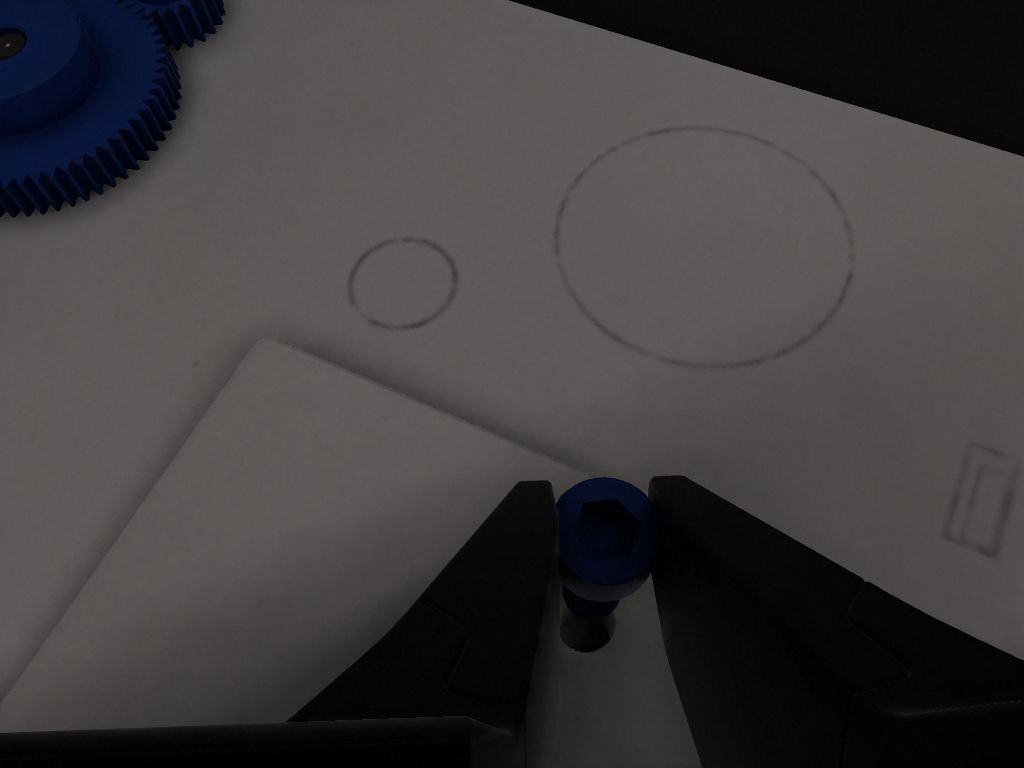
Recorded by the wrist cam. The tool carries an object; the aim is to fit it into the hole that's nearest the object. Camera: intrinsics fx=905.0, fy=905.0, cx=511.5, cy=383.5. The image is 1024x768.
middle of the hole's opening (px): (585, 621)
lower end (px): (591, 591)
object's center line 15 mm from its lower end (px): (598, 561)
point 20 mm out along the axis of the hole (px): (589, 587)
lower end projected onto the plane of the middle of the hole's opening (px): (588, 612)
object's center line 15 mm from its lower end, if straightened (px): (594, 560)

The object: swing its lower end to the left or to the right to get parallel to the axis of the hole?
right

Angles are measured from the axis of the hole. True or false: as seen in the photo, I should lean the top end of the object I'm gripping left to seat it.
True

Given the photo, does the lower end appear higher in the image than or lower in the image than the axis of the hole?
higher

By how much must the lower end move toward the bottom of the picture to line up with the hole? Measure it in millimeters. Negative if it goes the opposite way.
1.5

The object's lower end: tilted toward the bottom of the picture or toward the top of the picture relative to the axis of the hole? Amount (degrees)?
1° up

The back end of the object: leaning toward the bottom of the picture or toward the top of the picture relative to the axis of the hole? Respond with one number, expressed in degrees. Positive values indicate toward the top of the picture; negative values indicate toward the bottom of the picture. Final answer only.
-1

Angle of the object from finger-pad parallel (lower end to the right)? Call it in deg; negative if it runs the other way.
1
